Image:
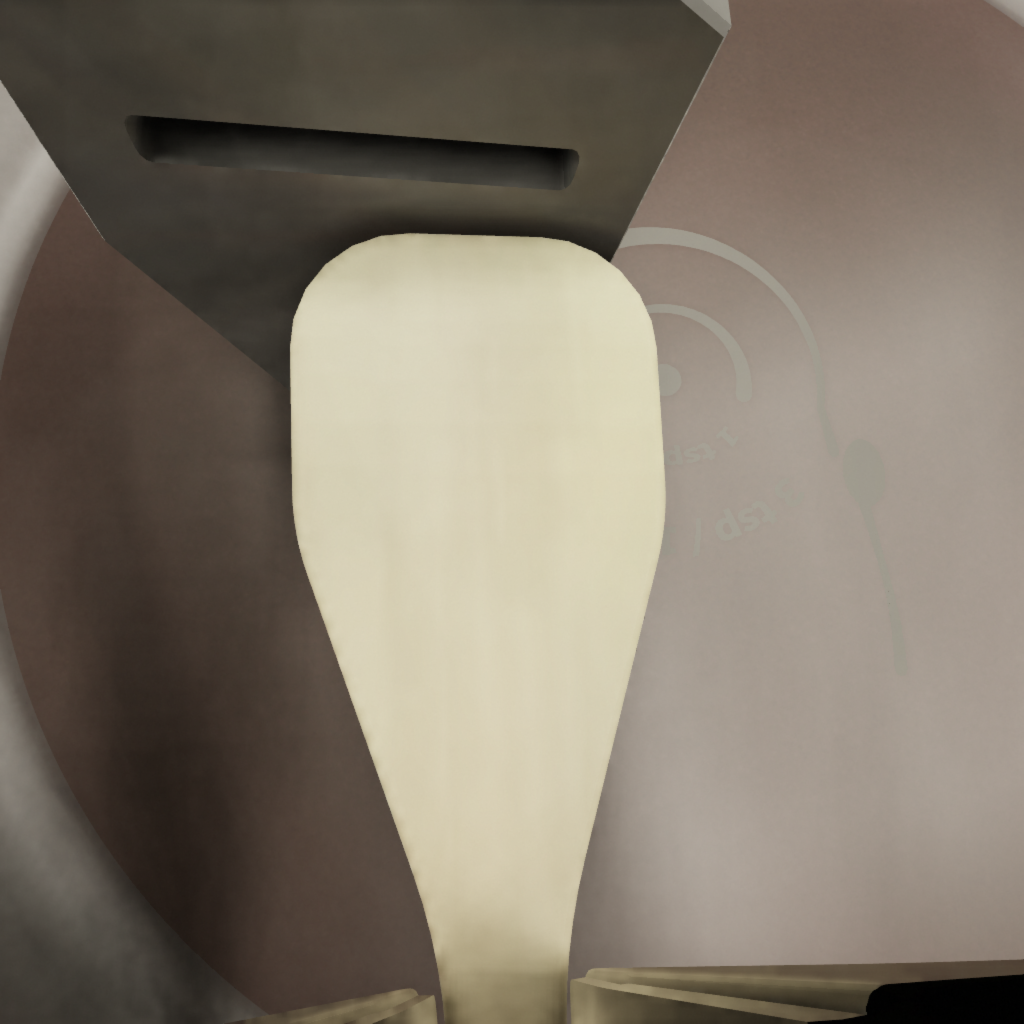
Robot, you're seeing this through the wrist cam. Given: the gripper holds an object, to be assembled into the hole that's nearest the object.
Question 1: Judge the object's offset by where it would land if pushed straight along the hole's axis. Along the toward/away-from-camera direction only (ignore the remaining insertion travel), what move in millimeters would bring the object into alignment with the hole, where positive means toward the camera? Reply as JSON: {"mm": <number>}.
{"mm": 6.1}

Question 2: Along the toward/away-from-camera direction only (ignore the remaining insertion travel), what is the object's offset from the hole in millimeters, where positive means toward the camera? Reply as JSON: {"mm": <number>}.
{"mm": -6.1}

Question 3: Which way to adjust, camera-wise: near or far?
Near.

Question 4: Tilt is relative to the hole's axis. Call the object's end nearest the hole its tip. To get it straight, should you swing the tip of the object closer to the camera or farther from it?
farther

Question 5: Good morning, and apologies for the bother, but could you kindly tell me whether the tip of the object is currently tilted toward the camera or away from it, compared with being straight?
Toward

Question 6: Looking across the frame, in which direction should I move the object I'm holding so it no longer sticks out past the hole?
To the left.

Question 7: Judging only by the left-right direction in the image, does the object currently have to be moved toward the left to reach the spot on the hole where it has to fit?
Yes

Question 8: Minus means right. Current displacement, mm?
-8.1 mm
